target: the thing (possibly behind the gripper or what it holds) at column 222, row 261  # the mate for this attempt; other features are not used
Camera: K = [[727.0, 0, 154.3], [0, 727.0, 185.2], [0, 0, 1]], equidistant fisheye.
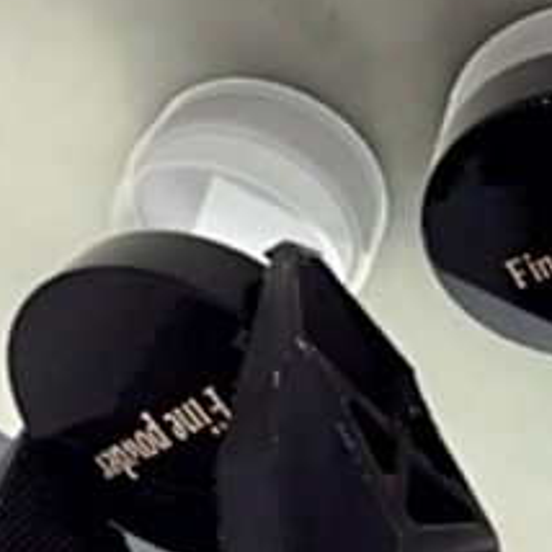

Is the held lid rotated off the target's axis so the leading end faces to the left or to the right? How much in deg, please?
right, 6.8°
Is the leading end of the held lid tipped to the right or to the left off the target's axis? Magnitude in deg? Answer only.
right, 6.8°
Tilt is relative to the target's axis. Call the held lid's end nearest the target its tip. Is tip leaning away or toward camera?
away
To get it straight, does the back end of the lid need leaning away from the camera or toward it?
Away from the camera
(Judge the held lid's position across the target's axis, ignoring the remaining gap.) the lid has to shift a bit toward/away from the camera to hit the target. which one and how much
away, 13.5 mm
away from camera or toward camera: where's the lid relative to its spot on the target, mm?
toward camera, 13.5 mm
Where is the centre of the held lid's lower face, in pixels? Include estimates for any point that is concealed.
[195, 389]
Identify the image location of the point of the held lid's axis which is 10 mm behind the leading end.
[162, 432]
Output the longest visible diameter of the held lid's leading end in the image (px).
354 px
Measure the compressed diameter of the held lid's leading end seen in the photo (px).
248 px
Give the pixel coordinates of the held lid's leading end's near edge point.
[276, 268]
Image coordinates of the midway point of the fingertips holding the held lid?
[159, 337]
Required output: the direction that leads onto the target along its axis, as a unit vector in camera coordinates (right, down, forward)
[0.46, -0.63, 0.63]
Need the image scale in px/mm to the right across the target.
5.3
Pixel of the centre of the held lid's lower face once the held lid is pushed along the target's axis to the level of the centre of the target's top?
[276, 237]
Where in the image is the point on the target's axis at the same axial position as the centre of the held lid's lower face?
[139, 401]
